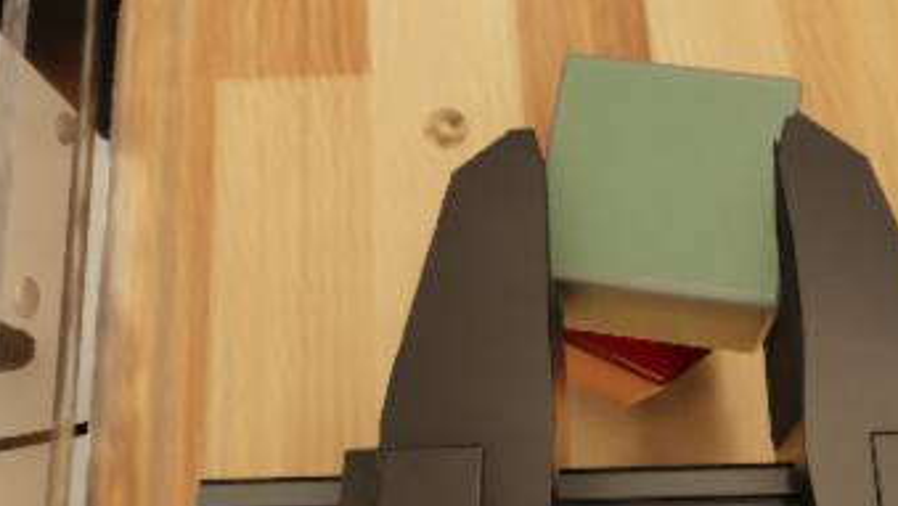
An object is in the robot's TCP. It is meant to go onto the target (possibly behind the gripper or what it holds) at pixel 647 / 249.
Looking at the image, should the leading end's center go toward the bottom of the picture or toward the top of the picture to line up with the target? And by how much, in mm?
Up, 3.5 mm
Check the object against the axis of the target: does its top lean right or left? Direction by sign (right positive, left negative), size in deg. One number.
-10
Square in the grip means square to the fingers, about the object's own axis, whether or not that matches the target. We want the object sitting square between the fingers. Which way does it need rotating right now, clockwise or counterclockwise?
It needs rotating counterclockwise, by 10°.
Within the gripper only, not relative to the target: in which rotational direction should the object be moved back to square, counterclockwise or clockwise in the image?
Counterclockwise
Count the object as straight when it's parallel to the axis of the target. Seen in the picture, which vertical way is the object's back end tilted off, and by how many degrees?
Up, 2°
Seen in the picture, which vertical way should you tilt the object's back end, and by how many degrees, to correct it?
Down, 2°
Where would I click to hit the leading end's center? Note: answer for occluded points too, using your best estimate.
(666, 241)
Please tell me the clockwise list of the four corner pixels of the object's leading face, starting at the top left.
(581, 135), (780, 160), (759, 357), (546, 327)
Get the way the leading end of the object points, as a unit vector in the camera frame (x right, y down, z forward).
[0.04, 0.38, 0.92]
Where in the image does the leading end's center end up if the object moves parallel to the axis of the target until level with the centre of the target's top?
(646, 270)
